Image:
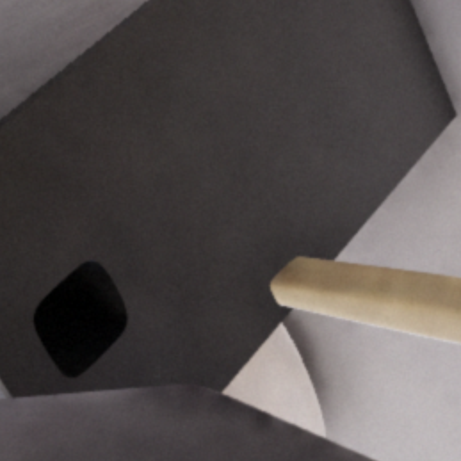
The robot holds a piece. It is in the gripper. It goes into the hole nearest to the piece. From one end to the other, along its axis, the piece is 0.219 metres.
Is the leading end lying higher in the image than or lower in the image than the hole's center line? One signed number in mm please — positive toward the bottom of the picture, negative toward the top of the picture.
-6.6
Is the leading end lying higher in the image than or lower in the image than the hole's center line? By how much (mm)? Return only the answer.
higher, 6.6 mm
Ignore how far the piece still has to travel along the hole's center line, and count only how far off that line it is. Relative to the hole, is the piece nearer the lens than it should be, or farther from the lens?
Farther
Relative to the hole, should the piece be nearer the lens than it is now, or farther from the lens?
Nearer
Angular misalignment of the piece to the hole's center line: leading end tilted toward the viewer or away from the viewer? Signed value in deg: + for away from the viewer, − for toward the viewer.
6
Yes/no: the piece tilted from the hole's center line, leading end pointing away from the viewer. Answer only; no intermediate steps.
yes
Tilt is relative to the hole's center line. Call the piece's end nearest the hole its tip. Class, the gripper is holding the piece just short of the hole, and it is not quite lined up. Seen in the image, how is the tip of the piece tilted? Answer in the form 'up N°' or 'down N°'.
up 3°
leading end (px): (287, 280)
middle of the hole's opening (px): (82, 318)
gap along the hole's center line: 16.3 mm
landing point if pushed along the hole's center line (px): (180, 268)
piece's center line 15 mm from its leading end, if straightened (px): (402, 292)
